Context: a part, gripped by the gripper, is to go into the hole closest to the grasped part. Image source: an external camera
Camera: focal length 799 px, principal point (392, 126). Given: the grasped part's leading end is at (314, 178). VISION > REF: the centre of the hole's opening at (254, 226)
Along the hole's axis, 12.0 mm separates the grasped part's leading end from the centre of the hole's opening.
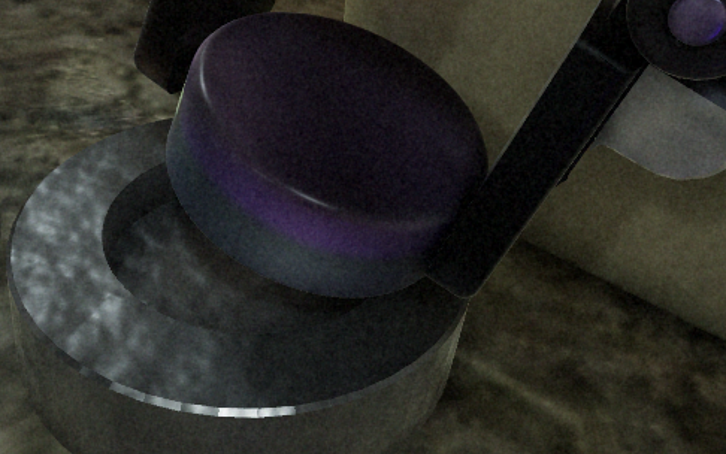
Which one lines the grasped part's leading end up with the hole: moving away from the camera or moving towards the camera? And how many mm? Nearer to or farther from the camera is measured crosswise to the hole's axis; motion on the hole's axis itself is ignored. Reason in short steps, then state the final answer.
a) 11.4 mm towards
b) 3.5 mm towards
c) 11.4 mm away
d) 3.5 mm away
Leading end at (314, 178), hole at (254, 226)
Gap along the axis ≈ 12.0 mm
Pushed straight in, it lands at (305, 247)
Its miss has a component of 15.9 px towards the camera
Scale that way ≈ 4.53 px/mm
Offset = 15.9 / 4.53 = 3.5 mm
=> d
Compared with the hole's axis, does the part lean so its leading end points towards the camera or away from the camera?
Away
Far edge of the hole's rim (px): (266, 148)
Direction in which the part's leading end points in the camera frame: [-0.39, 0.73, 0.57]
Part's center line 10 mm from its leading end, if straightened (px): (322, 114)
